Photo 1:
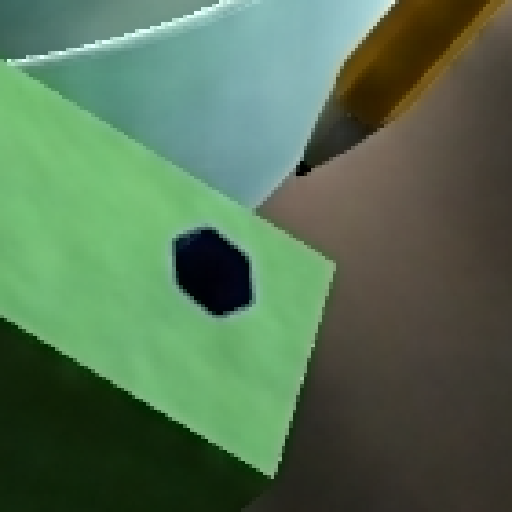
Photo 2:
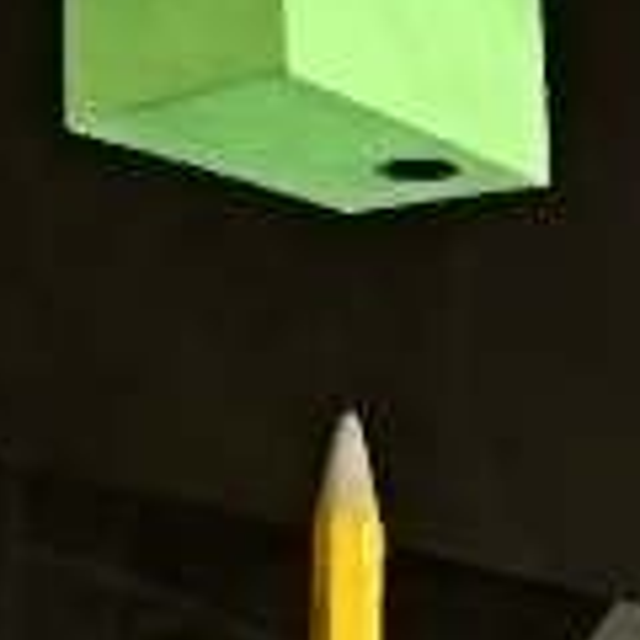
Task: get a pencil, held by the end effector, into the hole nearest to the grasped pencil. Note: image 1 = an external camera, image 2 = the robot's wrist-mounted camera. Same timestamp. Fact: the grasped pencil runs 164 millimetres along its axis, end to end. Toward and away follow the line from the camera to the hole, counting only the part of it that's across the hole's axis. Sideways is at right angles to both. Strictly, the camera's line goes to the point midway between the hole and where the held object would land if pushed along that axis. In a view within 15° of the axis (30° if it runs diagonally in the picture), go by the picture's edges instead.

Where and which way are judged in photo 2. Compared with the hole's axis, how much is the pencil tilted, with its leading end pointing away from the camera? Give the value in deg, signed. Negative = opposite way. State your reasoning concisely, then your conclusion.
If it were straight, the pencil would be seen about 83° from end-on
It's seen about 78° from end-on
Its tail end leans 83 - 78 = 5° toward the camera, so its leading end points away from the camera
Answer: 5
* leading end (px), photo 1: (297, 174)
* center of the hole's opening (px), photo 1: (213, 271)
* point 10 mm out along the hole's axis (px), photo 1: (265, 226)
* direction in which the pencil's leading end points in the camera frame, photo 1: [-0.43, 0.59, 0.69]
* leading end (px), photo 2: (348, 393)
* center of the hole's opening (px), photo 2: (416, 170)
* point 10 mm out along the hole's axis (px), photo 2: (418, 254)
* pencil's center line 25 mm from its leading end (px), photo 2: (345, 615)
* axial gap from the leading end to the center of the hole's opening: 26.1 mm
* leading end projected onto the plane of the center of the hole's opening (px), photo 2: (345, 168)
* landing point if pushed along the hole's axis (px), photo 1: (158, 296)
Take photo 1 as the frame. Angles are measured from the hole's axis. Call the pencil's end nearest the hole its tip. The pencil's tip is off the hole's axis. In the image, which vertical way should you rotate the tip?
Up
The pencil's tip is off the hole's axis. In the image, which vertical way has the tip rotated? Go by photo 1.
Down
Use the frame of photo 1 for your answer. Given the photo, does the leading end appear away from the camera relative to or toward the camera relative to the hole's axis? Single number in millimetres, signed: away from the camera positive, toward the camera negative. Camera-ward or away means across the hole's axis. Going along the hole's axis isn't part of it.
-7.9
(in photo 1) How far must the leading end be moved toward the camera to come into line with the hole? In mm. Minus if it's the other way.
-7.9
